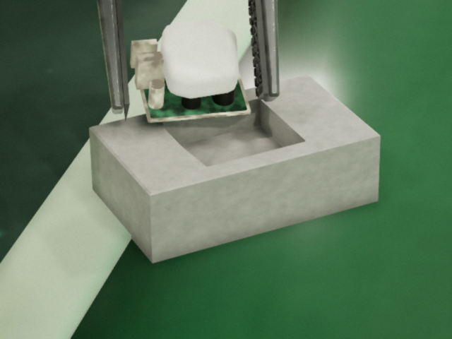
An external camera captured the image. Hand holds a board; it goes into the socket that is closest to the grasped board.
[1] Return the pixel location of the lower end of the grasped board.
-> (188, 86)
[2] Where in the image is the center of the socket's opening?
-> (231, 131)
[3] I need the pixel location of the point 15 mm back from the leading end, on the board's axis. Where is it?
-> (191, 58)
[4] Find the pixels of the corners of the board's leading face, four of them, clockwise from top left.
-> (127, 58), (231, 50), (251, 115), (144, 124)
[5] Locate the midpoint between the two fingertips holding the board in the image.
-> (194, 103)
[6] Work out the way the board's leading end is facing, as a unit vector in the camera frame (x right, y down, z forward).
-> [-0.08, 0.69, 0.72]
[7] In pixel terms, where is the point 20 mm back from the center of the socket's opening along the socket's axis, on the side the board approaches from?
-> (231, 86)
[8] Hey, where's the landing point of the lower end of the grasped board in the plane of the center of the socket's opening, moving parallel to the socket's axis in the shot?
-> (189, 104)
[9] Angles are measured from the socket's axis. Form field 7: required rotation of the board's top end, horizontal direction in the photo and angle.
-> Left, 5°
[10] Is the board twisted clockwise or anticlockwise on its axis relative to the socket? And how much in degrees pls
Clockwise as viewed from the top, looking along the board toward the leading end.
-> 14 degrees clockwise
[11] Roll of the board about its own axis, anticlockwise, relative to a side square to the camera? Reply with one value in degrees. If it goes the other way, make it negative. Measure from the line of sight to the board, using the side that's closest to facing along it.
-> +15
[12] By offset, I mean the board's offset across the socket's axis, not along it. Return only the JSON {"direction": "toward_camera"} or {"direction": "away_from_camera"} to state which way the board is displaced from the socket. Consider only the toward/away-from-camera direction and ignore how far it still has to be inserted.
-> {"direction": "away_from_camera"}
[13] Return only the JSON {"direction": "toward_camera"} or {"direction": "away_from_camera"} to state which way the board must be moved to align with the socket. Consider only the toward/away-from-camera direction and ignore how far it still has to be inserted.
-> {"direction": "toward_camera"}
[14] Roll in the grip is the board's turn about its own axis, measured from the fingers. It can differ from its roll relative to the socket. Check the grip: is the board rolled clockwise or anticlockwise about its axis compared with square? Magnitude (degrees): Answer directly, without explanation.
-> 6 degrees anticlockwise
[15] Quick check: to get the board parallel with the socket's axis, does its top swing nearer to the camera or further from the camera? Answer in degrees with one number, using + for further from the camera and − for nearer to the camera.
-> +16
